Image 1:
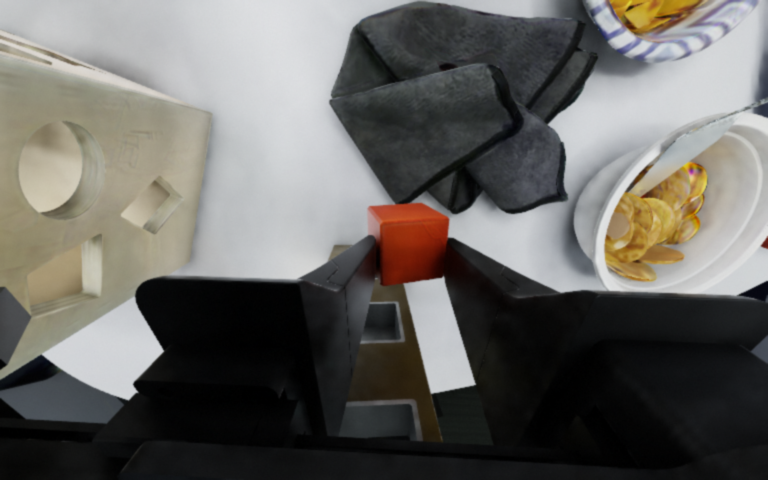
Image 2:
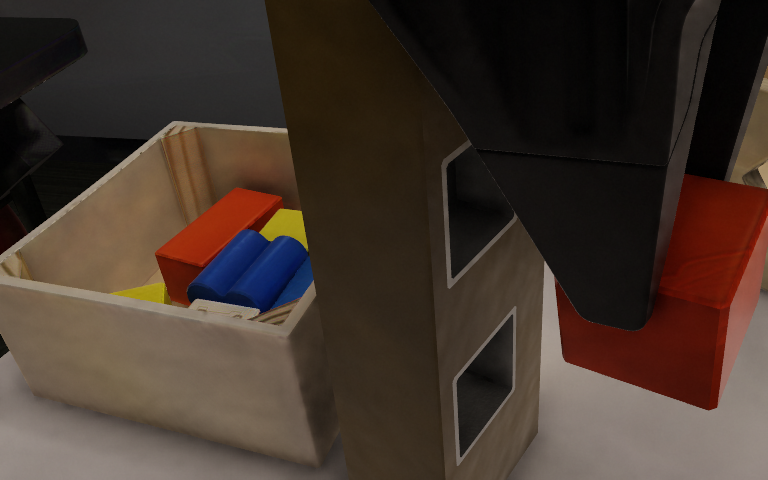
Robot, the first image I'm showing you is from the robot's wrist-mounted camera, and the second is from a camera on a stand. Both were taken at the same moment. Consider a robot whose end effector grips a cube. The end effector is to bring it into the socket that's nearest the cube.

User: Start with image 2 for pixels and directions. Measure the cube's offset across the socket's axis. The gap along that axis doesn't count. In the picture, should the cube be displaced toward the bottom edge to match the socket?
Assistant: No

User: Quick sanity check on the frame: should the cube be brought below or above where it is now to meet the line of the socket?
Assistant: Above

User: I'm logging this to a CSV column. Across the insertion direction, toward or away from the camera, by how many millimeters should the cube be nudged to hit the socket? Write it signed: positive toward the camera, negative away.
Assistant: -15.5

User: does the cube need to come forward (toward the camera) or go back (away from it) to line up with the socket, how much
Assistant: back, 15.5 mm

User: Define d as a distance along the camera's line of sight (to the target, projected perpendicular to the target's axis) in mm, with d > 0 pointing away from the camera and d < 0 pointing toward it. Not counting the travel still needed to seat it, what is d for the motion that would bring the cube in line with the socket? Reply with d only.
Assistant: 15.5

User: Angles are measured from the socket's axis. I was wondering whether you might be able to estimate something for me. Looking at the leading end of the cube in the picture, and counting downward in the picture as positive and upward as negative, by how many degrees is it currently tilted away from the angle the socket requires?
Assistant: +2°

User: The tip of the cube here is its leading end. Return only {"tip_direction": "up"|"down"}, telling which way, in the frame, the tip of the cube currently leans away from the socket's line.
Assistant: {"tip_direction": "down"}

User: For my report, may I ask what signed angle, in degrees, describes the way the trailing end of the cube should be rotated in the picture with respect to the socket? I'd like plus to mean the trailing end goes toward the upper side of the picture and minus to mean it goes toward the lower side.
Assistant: -2°
